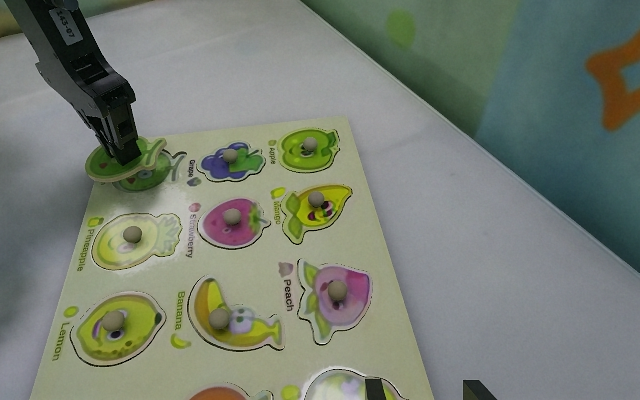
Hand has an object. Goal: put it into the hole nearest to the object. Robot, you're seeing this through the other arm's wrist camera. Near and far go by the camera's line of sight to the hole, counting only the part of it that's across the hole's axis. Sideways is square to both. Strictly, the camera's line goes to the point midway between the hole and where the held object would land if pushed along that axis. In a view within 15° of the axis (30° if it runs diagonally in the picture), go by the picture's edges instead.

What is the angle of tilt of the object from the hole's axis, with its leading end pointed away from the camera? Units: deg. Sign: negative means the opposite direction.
-5

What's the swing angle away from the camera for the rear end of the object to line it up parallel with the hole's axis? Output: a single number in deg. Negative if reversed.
-5

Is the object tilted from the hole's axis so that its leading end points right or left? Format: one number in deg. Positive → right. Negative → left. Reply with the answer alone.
1

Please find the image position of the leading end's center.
x=128, y=157

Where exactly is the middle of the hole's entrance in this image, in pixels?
x=150, y=167

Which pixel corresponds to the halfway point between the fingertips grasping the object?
x=125, y=155

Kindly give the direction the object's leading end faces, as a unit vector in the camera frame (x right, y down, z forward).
[0.08, 0.70, 0.71]

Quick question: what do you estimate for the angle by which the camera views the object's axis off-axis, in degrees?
57°

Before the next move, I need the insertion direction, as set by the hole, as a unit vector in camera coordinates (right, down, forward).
[0.02, 0.65, 0.76]

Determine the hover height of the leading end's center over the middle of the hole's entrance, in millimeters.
19.9 mm

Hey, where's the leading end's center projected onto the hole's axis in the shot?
x=141, y=150

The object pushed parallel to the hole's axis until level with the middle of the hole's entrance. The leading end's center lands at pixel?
x=137, y=174

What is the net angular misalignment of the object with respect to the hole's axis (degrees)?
5°
